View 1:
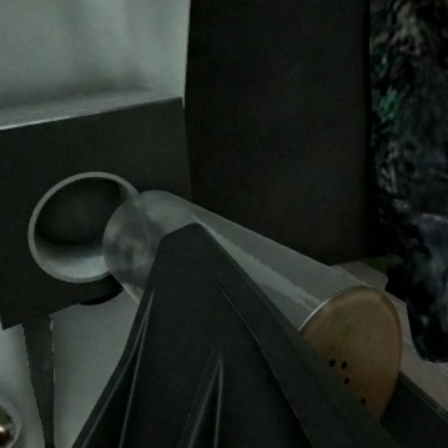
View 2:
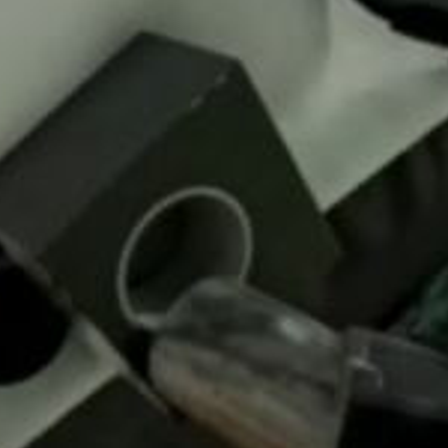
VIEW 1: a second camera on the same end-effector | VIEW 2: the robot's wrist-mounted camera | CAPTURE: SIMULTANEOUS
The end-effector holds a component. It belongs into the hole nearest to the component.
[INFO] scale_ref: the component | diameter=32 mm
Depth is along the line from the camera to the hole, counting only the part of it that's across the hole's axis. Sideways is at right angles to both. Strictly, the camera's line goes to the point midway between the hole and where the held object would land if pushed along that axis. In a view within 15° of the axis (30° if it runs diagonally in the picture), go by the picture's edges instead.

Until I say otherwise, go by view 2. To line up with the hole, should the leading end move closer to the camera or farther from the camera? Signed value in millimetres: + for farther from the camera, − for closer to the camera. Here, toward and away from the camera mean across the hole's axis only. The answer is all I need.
-14.9
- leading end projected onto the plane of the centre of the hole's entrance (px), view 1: (147, 235)
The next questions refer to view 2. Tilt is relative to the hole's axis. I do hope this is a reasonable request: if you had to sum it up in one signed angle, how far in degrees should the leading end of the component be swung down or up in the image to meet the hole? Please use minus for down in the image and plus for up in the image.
+3°
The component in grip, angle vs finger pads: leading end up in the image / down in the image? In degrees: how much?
0°
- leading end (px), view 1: (150, 239)
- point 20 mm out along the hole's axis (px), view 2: (243, 299)
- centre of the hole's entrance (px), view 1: (90, 228)
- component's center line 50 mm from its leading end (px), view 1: (242, 306)
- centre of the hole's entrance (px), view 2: (187, 264)
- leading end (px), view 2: (203, 341)
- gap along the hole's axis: 2.6 mm
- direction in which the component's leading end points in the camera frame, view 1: [-0.51, -0.12, 0.85]
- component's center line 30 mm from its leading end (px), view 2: (298, 398)
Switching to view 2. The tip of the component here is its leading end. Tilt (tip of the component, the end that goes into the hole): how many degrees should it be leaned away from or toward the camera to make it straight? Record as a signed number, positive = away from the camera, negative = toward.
5°
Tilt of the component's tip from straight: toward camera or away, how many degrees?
Toward, 5°
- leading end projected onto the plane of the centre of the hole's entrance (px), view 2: (196, 336)
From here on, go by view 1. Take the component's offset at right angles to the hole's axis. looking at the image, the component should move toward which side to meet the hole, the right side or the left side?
the left side
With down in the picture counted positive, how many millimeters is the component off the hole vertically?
6.4 mm
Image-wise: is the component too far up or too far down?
Too far down
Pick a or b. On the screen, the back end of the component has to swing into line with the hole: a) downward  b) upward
a
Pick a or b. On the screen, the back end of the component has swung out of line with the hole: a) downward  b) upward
b
